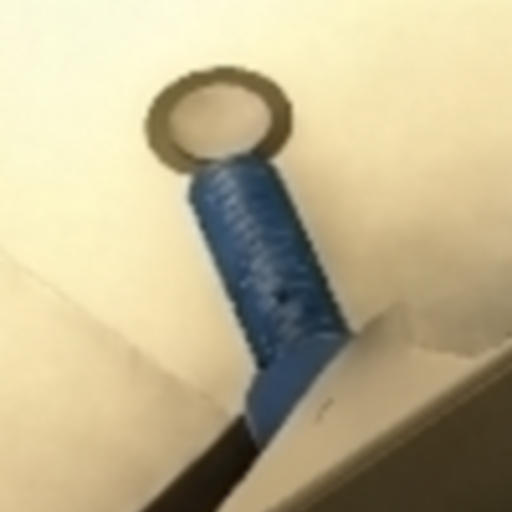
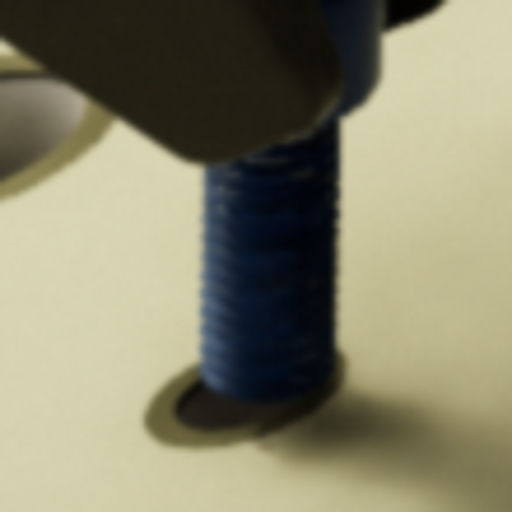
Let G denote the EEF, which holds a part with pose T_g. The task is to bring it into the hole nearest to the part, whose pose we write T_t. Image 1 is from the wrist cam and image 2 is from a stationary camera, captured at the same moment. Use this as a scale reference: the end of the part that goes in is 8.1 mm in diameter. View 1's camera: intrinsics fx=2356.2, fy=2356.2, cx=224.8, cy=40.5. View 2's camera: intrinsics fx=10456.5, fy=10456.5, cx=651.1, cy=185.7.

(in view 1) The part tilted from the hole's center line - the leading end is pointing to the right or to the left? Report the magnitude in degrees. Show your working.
Leading end at [231, 182]
20 mm back along its center line: [315, 375]
If it were straight, that would be at [256, 354]
The difference has a component of 55.6 px to the right
At about 12.69 px/mm, that's 55.6 / 12.69 = 4.4 mm
Its rear end leans asin(4.4 / 20) = 13° that way, so its leading end points to the left
So: left, 13 degrees

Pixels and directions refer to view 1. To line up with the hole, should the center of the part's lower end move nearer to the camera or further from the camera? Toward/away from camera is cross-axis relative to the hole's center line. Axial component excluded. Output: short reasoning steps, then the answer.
View 1: leading end at [231, 182], hole at [219, 124]
View 2: leading end at [268, 369], hole at [245, 392]
Let g be the gap along the axis, d the offset away from view 1's camera, and s the offset to the right in view 1
s ≈ 0.4 mm
In view 1 it looks 4.9 mm out along the axis: 0.66 g + 0.75 d = 4.9
In view 2 it looks 0.8 mm out along the axis: 0.9 g - 0.42 d + 0.15 s = 0.8
Solving: g = 2.7 mm, d = 4.1 mm
So: nearer

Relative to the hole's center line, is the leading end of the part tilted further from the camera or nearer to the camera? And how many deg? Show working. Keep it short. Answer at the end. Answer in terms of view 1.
If it were straight, the part would be seen about 43° from end-on
It's seen about 57° from end-on
Its rear end leans 57 - 43 = 14° further from the camera, so its leading end points nearer to the camera
So: nearer, 14 degrees

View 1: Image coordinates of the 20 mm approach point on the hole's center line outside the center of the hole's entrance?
[242, 292]

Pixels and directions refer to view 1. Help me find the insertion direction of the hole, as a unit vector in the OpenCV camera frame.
[-0.09, -0.62, 0.77]

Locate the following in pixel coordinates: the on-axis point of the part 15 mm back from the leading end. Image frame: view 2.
[271, 153]

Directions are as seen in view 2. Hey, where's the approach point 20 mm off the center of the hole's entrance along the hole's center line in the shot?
[147, 103]

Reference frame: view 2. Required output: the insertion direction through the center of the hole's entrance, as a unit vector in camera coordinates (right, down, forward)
[0.27, 0.86, 0.44]

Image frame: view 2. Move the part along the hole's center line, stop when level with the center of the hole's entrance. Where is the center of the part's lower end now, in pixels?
[281, 409]

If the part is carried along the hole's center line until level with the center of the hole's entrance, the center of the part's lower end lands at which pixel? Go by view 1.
[228, 160]

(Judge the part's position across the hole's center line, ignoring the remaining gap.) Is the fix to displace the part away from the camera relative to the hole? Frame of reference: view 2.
Yes

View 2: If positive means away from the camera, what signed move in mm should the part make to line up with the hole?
+3.8 mm
